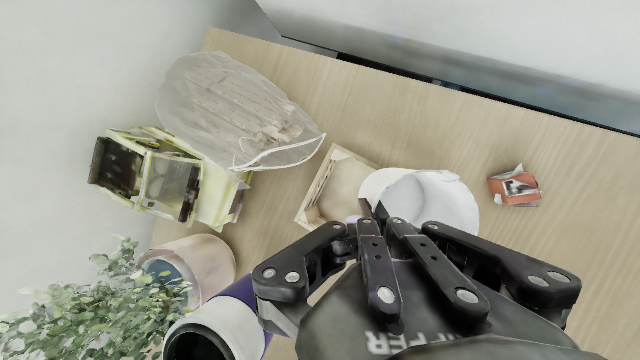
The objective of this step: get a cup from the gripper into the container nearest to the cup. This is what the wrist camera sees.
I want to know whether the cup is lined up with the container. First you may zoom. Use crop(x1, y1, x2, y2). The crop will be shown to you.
crop(170, 0, 530, 360)
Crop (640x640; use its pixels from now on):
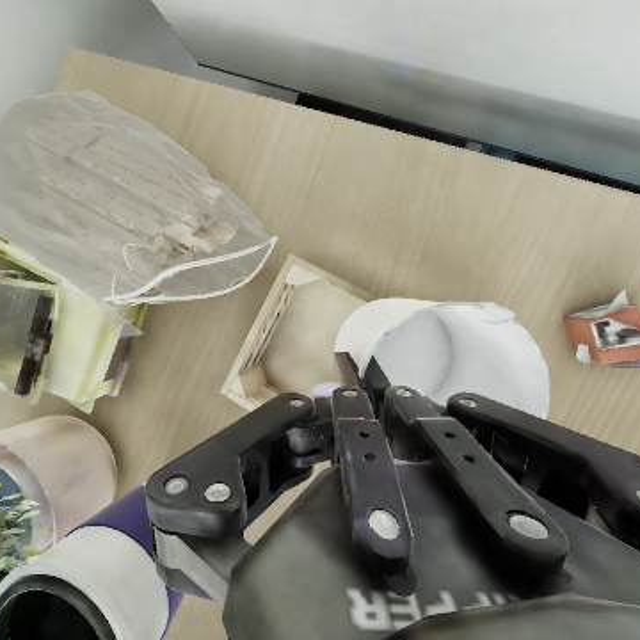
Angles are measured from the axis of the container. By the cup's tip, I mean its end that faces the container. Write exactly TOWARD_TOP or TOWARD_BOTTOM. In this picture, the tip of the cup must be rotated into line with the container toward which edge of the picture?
TOWARD_BOTTOM
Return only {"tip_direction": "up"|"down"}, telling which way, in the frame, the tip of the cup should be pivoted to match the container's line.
{"tip_direction": "down"}
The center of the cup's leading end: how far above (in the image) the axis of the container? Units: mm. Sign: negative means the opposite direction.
23.3
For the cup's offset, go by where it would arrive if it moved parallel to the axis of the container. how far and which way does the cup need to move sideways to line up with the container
18.3 mm left
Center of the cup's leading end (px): (388, 351)
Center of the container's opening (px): (356, 383)
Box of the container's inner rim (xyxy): [227, 263, 514, 512]
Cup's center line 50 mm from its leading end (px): (419, 374)
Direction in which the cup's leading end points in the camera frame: [0.04, -0.13, 0.99]
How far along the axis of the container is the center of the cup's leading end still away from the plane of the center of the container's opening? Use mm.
Unclear from nearly end-on: about 1 to 26 mm. A look from the side would help.
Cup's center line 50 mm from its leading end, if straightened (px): (395, 365)
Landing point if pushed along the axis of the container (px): (387, 349)
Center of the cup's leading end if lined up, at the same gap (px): (356, 387)
